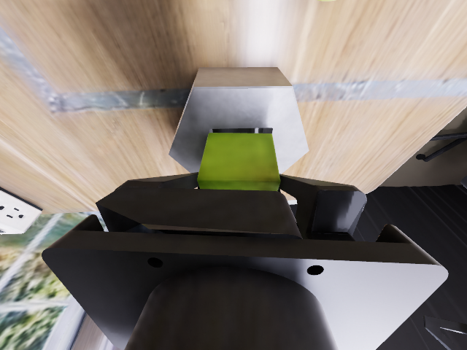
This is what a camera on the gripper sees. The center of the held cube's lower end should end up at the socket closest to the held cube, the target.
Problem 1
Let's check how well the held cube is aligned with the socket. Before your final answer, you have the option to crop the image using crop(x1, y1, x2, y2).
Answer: crop(210, 90, 330, 210)
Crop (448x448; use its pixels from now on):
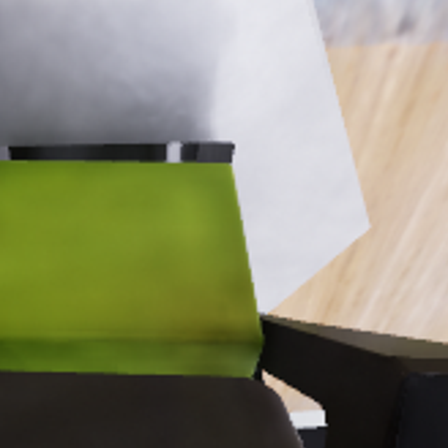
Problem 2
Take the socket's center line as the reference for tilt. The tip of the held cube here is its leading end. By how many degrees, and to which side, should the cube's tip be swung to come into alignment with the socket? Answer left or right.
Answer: 6 degrees, left
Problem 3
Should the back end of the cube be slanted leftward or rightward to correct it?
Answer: It should be slanted rightward.
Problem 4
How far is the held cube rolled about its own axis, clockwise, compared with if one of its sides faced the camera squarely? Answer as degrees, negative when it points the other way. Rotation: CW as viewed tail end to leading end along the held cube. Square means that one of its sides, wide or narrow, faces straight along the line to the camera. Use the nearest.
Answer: -1
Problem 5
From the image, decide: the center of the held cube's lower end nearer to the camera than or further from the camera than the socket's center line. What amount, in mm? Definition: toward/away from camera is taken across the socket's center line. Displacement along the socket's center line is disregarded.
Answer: further, 0.3 mm
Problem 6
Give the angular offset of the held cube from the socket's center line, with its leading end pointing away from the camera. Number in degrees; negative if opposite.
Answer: -1
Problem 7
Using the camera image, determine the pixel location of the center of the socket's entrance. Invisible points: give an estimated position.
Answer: [112, 235]
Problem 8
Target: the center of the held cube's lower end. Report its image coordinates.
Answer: [111, 245]
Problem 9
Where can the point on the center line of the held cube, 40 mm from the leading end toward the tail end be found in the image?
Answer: [106, 366]
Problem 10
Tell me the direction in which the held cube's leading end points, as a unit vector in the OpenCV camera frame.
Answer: [0.05, -0.77, 0.63]
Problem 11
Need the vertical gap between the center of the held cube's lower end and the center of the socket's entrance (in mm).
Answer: 3.7 mm
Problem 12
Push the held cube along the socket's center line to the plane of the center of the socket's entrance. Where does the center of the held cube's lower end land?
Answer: [110, 236]
